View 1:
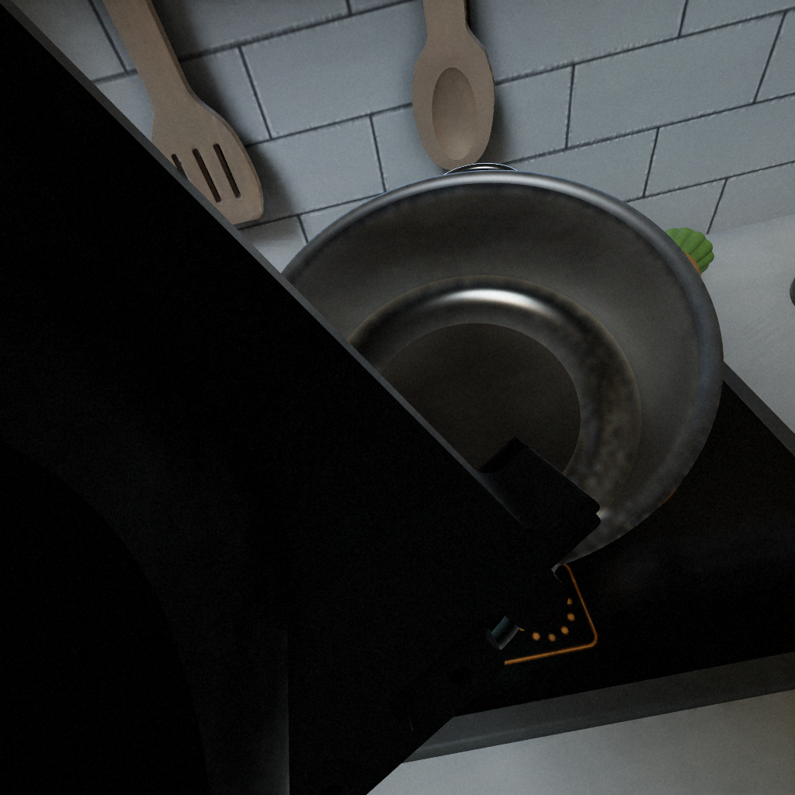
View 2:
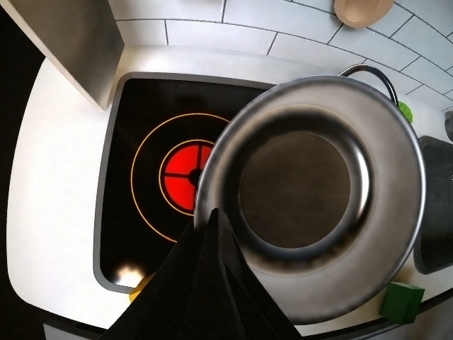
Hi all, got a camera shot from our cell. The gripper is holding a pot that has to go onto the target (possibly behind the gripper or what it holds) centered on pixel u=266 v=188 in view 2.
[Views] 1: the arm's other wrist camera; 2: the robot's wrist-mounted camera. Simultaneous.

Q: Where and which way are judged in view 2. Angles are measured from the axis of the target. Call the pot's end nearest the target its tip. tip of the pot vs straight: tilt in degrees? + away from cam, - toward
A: +8°
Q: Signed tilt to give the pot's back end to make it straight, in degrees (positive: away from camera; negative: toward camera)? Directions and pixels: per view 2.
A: +8°
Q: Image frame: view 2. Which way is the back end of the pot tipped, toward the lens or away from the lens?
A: Toward the lens
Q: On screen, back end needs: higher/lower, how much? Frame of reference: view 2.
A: Higher, 14°
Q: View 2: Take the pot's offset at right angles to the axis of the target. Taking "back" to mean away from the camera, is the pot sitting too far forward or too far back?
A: too far back
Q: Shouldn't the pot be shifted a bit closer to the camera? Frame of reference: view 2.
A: Yes
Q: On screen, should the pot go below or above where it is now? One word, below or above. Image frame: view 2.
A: above
